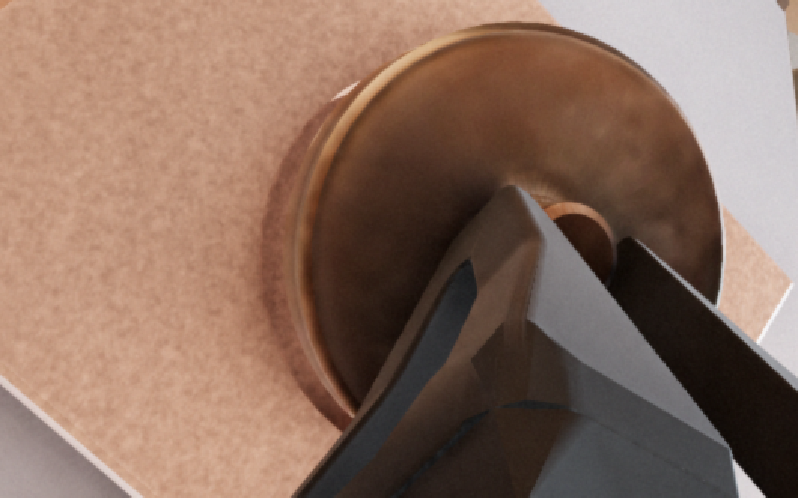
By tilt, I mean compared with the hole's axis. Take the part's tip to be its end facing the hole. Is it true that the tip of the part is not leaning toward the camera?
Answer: Yes

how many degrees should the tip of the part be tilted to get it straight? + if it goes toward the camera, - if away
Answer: +7.7°

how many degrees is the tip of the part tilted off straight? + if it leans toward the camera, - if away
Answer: -7.7°

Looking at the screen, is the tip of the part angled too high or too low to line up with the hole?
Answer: Too high

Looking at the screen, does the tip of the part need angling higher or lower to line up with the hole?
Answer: Lower
